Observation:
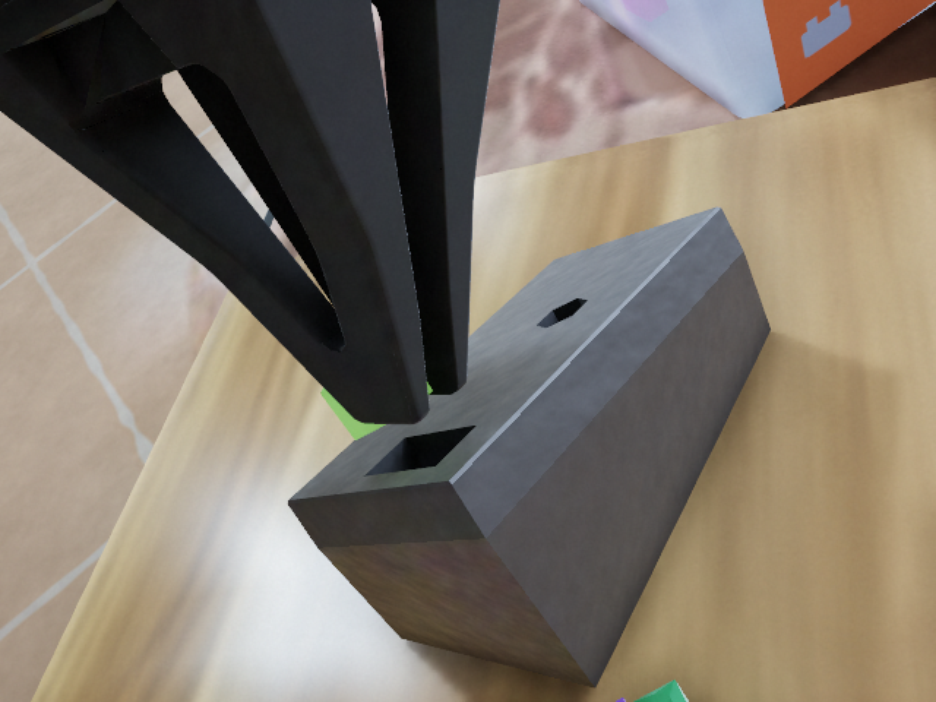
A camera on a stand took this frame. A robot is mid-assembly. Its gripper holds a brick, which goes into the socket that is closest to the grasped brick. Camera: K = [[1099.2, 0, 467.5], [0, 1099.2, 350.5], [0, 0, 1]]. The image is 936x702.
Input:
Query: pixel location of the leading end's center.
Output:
[394, 414]
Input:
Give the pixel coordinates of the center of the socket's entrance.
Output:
[419, 451]
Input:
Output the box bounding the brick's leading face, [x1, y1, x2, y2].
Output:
[355, 387, 436, 440]
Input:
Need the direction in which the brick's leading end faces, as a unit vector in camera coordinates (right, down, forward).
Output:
[0.58, 0.81, 0.10]
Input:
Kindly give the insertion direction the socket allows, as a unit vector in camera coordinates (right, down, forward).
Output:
[0.50, 0.83, 0.25]
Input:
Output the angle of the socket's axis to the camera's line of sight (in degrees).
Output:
72.7 degrees
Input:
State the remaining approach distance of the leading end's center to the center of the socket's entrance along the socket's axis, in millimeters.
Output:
6.8 mm
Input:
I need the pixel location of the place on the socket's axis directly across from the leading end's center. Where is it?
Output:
[397, 416]
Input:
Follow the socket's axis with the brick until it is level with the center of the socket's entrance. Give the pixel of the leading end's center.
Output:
[416, 448]
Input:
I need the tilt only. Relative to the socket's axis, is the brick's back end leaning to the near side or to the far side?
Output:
far side
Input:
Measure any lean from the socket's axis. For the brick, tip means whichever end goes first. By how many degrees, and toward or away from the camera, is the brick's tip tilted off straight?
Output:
9.0 degrees, toward the camera.
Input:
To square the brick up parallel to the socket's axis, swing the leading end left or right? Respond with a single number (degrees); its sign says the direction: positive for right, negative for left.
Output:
-4.0
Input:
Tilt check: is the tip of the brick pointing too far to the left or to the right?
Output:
right
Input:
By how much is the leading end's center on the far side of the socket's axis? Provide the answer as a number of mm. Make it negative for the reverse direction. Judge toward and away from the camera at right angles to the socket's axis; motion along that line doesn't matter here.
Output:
2.0
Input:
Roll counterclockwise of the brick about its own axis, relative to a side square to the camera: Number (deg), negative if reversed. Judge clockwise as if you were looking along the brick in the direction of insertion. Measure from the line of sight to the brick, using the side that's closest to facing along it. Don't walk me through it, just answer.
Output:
33.4
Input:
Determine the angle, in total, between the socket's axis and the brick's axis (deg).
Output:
9.8 degrees
